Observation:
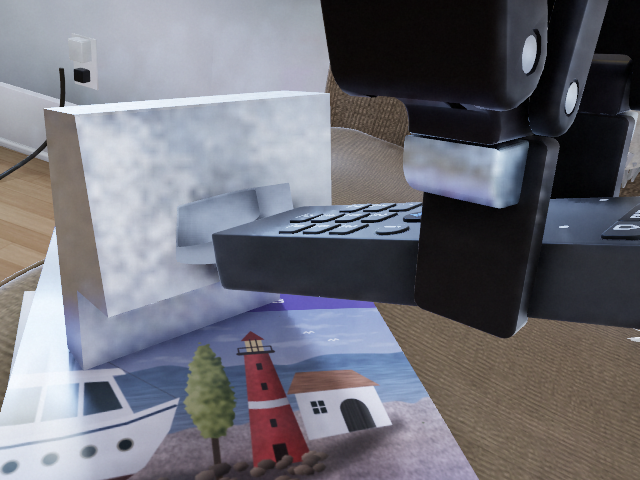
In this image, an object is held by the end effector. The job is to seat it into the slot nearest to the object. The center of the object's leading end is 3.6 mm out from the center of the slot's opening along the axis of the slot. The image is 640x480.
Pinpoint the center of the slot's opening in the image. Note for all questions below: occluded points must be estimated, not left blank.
(239, 225)
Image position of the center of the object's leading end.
(263, 249)
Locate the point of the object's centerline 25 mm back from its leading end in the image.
(314, 251)
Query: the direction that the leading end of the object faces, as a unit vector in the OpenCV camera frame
[-0.72, -0.01, 0.69]
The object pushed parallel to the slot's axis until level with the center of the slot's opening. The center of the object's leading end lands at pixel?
(257, 246)
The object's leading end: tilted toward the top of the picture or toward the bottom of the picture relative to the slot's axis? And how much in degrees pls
13.2 degrees down
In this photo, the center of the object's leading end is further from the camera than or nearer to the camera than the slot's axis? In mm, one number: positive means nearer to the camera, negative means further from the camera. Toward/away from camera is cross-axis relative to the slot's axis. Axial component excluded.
-11
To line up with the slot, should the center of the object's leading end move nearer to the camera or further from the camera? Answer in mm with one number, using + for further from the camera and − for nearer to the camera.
-11
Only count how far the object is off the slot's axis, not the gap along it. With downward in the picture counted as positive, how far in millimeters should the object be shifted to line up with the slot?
-5 mm
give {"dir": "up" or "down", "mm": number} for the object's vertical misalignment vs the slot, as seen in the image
{"dir": "down", "mm": 5}
